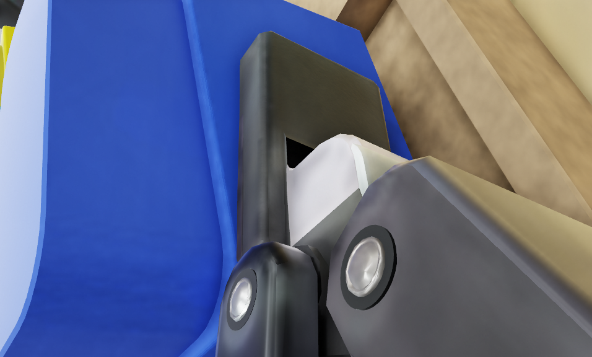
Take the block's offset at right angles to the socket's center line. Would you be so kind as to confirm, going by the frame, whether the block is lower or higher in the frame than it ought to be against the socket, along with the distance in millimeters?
Lower, 11.6 mm

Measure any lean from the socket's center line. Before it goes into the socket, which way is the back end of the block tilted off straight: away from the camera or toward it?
The back end is tilted 3° toward the camera.

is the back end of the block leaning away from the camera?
no

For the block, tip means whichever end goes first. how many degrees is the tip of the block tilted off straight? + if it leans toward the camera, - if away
-3°

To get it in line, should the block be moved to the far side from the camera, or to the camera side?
To the camera side, 2.0 mm.

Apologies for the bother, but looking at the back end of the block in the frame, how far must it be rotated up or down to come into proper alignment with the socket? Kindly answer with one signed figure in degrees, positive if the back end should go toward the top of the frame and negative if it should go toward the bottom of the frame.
-9°

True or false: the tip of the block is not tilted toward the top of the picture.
True
